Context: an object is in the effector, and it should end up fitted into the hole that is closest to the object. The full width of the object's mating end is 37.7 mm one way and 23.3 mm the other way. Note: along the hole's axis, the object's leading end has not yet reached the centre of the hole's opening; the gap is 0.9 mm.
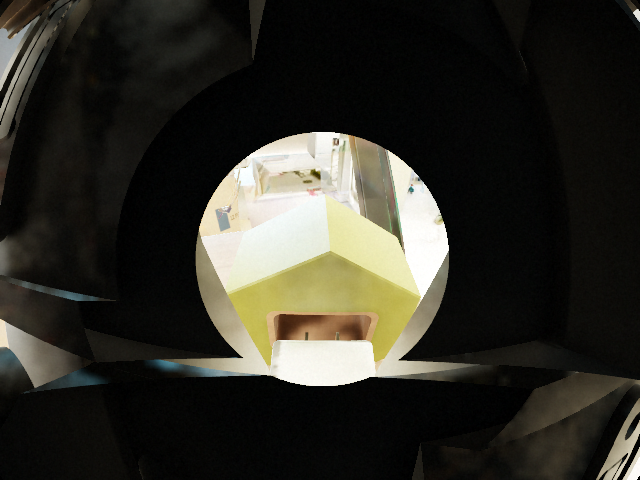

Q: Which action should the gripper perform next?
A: Swing the object's rear end 4° toward the camera, pivoting on its leading end. Twist it 2° clockwise, as seen from its rear end. Then push it straight in.
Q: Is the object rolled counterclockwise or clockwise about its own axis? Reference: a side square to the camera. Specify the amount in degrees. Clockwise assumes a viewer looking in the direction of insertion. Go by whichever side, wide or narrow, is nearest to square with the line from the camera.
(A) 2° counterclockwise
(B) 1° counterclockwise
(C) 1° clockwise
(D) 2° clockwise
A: D
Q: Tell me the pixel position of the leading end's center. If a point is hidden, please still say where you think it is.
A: (322, 335)
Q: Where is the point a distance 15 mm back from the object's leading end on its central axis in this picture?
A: (322, 367)
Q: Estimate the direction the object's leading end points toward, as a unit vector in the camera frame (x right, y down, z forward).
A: [-0.01, -0.63, 0.78]
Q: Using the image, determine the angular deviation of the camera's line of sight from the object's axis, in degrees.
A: 59°
